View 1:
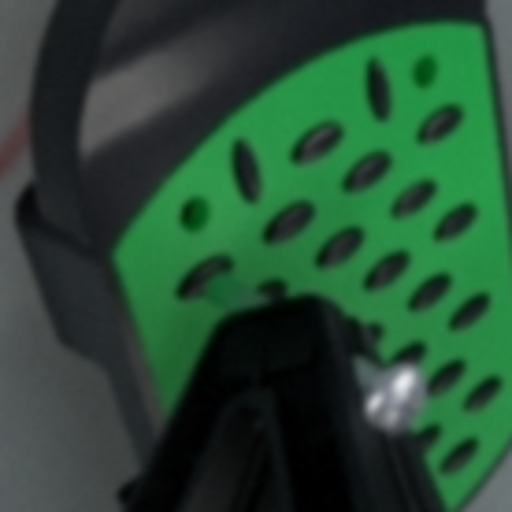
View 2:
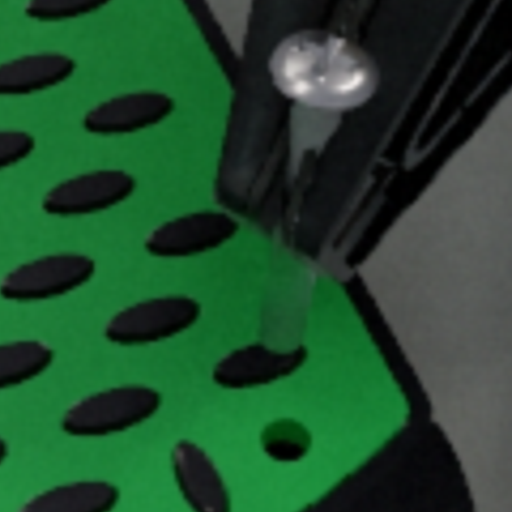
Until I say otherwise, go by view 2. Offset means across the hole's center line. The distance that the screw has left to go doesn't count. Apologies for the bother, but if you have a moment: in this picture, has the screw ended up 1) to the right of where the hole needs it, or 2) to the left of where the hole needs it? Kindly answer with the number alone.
2

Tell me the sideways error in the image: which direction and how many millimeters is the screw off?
Left, 1 mm

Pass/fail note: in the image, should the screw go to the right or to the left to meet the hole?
To the right

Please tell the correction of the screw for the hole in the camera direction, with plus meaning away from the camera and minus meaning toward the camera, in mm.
-7 mm

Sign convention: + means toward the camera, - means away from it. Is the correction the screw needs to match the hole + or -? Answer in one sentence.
The correction is +.

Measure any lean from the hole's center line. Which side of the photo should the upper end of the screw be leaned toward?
The left.

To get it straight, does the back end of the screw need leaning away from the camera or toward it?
Toward the camera
